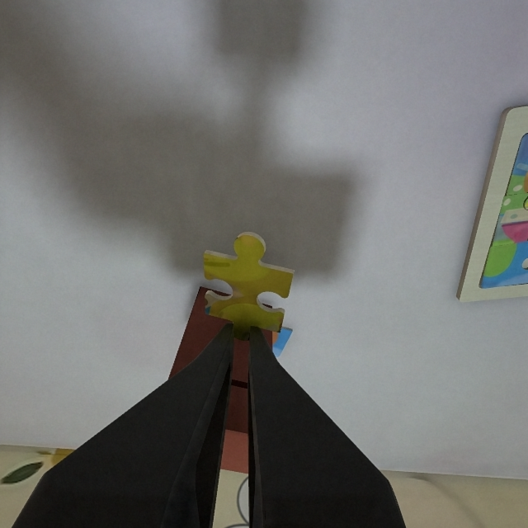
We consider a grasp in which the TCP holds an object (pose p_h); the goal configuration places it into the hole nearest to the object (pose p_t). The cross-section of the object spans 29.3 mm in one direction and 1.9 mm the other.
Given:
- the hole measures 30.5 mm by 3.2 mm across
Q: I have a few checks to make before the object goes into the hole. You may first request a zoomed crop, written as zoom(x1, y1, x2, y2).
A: zoom(80, 190, 360, 470)
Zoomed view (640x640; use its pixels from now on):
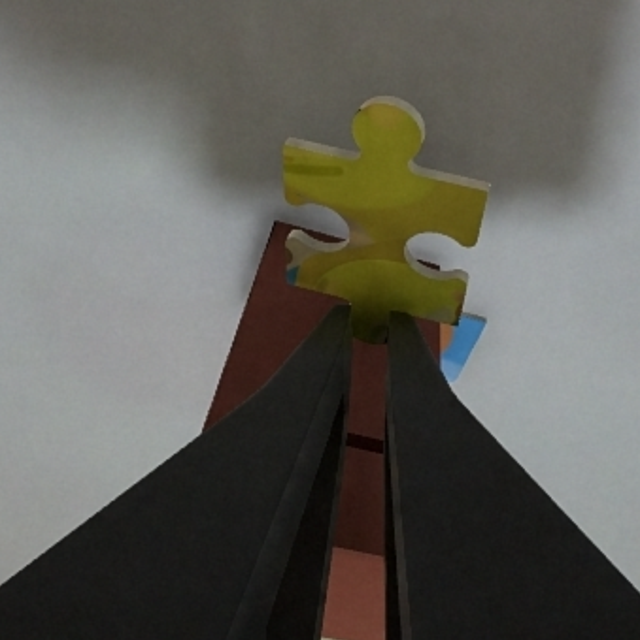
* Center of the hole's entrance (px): (336, 436)
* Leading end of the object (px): (369, 339)
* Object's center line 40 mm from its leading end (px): (385, 160)
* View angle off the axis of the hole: 37°
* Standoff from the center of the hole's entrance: 33 mm
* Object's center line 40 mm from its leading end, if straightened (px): (447, 154)
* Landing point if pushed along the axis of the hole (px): (322, 450)

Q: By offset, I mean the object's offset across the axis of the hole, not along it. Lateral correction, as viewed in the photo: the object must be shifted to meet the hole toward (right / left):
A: Right

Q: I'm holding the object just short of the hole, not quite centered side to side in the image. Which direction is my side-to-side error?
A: Leftward.

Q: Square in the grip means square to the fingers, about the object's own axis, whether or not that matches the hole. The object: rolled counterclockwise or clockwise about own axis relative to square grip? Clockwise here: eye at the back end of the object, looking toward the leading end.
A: Clockwise

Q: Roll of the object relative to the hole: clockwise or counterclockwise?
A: Clockwise

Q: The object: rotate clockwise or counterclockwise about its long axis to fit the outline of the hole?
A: Counterclockwise

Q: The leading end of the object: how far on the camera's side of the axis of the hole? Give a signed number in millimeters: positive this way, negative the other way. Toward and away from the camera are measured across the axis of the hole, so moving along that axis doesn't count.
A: 4

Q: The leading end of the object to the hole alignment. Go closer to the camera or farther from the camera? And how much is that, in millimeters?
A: Farther, 4 mm

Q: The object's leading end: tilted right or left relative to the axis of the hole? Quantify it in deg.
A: Right, 11°

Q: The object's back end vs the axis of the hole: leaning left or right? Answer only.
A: Left

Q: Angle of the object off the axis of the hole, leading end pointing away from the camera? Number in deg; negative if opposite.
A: 9

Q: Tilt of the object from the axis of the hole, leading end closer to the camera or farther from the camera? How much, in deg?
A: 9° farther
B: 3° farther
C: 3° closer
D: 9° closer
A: A
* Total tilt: 14°
